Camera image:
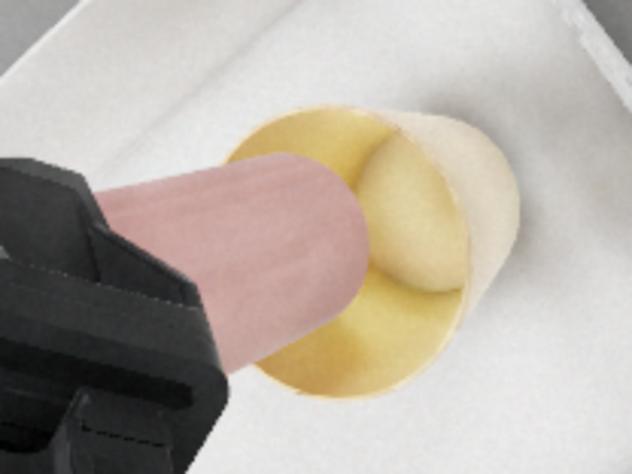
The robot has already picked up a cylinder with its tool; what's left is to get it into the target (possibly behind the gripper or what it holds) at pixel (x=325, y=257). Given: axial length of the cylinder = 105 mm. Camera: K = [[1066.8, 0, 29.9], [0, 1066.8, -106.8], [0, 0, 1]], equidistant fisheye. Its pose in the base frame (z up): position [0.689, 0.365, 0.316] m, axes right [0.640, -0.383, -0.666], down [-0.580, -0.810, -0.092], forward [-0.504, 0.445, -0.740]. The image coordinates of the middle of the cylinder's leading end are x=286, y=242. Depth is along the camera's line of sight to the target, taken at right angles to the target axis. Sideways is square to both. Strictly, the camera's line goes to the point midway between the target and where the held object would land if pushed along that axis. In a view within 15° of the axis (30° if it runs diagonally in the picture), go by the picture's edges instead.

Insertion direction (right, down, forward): [0.67, 0.09, 0.74]

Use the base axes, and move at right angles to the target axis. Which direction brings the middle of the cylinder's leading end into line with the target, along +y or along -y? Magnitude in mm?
-y, 7 mm
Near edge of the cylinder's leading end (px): x=363, y=210
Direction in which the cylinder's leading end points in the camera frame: [0.66, 0.09, 0.75]
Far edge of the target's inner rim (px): x=210, y=301

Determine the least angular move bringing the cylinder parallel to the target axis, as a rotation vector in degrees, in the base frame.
[0, -1, 0]
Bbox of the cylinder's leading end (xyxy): [208, 152, 370, 329]

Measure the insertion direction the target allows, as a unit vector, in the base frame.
[0.00, 0.00, -1.00]

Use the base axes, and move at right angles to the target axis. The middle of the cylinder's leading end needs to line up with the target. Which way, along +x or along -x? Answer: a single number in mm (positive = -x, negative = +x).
-2
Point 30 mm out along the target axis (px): x=265, y=282

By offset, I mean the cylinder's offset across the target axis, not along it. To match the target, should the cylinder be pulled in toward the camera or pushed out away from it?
Pulled in

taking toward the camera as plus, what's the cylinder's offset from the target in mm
-3 mm
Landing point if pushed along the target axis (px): x=306, y=235

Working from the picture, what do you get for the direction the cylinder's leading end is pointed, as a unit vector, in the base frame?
[-0.01, 0.00, -1.00]
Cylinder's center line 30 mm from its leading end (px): x=222, y=267
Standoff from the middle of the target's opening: 11 mm
